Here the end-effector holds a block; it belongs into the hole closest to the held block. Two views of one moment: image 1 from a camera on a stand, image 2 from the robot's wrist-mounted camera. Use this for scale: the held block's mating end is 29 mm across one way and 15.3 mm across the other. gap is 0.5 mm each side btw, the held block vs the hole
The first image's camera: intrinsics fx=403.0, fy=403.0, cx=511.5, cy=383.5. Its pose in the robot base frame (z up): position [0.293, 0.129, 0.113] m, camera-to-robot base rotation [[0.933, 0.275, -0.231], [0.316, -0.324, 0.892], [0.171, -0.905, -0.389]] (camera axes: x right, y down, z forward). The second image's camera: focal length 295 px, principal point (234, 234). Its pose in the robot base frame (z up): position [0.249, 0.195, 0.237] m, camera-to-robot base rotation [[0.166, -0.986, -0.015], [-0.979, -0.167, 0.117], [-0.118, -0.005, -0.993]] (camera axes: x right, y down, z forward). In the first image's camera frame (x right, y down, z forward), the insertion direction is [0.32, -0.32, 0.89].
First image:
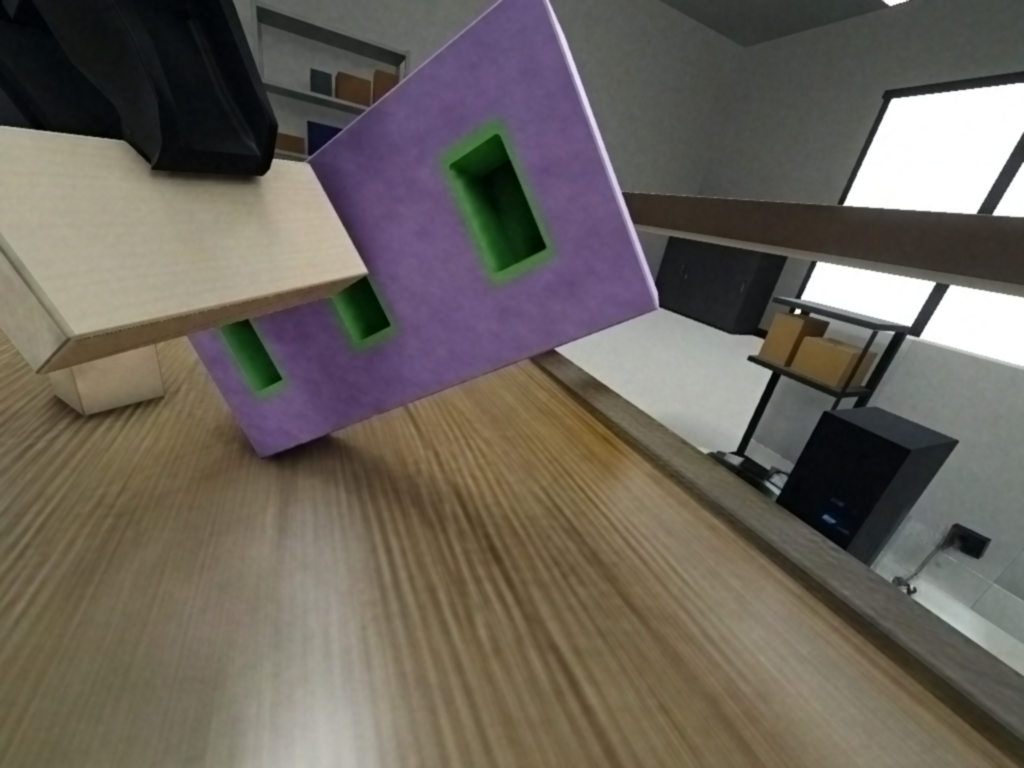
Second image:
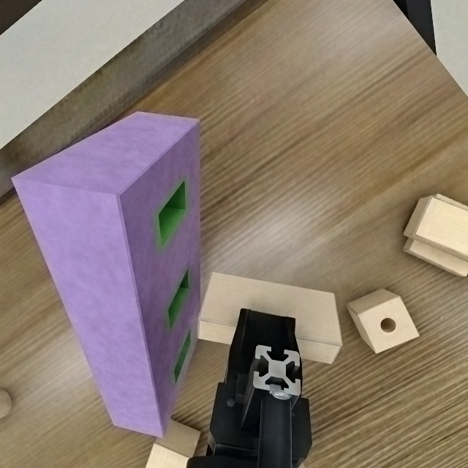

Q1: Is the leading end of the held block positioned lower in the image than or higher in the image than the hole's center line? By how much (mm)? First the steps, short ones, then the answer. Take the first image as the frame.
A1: Leading end at (322, 232), hole at (350, 291)
Gap along the axis ≈ 17.4 mm
Pushed straight in, it lands at (365, 233)
Its miss has a component of 56.8 px up in the image
Scale that way ≈ 3.44 px/mm
Offset = 56.8 / 3.44 = 16.5 mm
So: higher, 16.5 mm
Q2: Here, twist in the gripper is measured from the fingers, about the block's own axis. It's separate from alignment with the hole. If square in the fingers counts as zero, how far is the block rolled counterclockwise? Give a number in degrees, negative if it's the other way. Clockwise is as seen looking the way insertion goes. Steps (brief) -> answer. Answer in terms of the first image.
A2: Across its leading end, its midline runs from (291, 177) to (351, 284)
Square in the fingers, that would run from (290, 178) to (352, 283)
So it's rolled about 2° clockwise
So: -2
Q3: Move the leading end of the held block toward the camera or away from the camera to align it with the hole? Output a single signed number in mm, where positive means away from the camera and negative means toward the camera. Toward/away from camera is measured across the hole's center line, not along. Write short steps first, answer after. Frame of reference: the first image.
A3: The first image: leading end at (322, 232), hole at (350, 291)
The second image: leading end at (204, 303), hole at (179, 298)
Let g be the gap along the axis, d the offset away from the first image's camera, and s the offset downward in the first image
s ≈ -16.5 mm
In the first image it looks 2.8 mm out along the axis: 0.65 g + 0.76 d + 0.07 s = 2.8
In the second image it looks 12.0 mm out along the axis: 0.97 g + 0.13 d + 0.22 s = 12.0
Solving: g = 17.4 mm, d = -9.7 mm
So: 9.7
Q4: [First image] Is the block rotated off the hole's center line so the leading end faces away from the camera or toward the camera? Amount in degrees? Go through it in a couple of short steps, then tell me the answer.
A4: If it were straight, the block would be seen about 42° from end-on
It's seen about 43° from end-on
Its rear end leans 43 - 42 = 1° away from the camera, so its leading end points toward the camera
So: toward, 1 degree
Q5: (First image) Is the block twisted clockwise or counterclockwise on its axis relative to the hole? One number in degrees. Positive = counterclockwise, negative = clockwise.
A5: 0
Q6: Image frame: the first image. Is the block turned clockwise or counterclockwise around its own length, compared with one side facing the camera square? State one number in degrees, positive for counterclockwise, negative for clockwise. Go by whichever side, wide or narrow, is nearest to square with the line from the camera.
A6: 23
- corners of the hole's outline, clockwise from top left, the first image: (310, 257), (345, 234), (391, 325), (355, 343)
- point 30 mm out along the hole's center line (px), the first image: (270, 305)
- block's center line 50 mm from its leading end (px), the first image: (80, 251)
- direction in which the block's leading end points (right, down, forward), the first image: [0.33, -0.38, 0.86]
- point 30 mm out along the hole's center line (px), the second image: (233, 309)
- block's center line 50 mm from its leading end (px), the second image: (310, 323)
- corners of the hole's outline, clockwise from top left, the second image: (187, 268), (188, 288), (170, 330), (168, 310)
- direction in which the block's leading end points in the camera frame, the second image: [-0.98, -0.17, 0.05]
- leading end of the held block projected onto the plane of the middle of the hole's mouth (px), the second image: (169, 296)
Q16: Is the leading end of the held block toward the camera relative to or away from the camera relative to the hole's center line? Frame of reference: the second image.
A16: toward
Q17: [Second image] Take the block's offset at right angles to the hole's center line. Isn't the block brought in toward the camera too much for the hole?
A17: Yes
